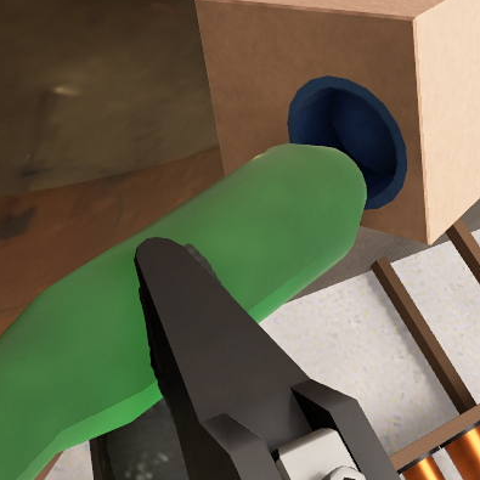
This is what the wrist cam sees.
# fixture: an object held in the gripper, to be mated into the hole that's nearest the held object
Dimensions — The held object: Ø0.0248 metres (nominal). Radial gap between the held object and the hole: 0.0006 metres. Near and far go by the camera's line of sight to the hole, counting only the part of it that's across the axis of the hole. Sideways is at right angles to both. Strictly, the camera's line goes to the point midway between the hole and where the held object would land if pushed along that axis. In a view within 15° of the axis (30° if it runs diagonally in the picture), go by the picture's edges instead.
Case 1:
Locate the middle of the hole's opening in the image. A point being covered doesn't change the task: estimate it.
(344, 144)
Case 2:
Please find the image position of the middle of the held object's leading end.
(332, 184)
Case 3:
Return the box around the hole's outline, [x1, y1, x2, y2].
[296, 86, 396, 199]
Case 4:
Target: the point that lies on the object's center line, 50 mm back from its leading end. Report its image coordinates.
(157, 303)
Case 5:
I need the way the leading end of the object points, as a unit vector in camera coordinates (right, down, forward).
[0.56, -0.32, 0.76]
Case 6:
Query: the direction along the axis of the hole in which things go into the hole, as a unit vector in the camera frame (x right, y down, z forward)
[0.60, -0.38, 0.70]
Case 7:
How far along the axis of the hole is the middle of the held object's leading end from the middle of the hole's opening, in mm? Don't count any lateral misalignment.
13.8 mm
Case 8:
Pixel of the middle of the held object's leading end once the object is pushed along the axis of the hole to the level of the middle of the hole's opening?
(370, 156)
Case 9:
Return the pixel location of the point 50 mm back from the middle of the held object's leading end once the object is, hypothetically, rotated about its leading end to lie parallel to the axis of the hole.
(148, 320)
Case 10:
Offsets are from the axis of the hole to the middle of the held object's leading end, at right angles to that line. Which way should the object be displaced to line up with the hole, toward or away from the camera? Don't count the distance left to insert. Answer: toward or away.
away
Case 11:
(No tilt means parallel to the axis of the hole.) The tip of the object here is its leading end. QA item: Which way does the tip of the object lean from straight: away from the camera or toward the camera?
The tip leans 6° away from the camera.
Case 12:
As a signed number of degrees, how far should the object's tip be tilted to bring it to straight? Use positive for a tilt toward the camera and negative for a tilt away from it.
+6°
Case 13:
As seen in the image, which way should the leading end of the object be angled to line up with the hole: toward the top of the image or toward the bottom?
top
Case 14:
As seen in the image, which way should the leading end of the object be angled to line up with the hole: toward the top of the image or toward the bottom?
top
